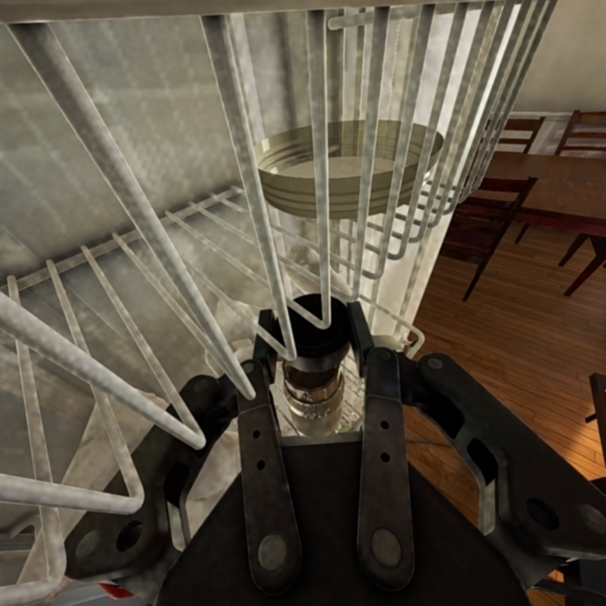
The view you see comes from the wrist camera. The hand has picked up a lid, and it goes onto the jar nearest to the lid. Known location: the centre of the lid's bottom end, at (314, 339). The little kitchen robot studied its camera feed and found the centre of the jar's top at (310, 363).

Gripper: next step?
Swing the lid's top 4.2° away from the camera, pivoting on its lower end. Move the lid 5.0 mm left and 5.6 mm toward the camera. Then push it straight on.
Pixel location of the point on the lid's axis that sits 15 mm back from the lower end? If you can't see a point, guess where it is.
(312, 325)
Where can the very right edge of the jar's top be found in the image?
(339, 359)
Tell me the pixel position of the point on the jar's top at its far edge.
(307, 339)
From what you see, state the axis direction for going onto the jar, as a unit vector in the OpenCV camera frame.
[0.11, 0.69, 0.71]
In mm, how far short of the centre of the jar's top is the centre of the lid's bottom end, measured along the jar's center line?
19.3 mm
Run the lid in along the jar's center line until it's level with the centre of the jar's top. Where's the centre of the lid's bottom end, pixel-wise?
(316, 355)
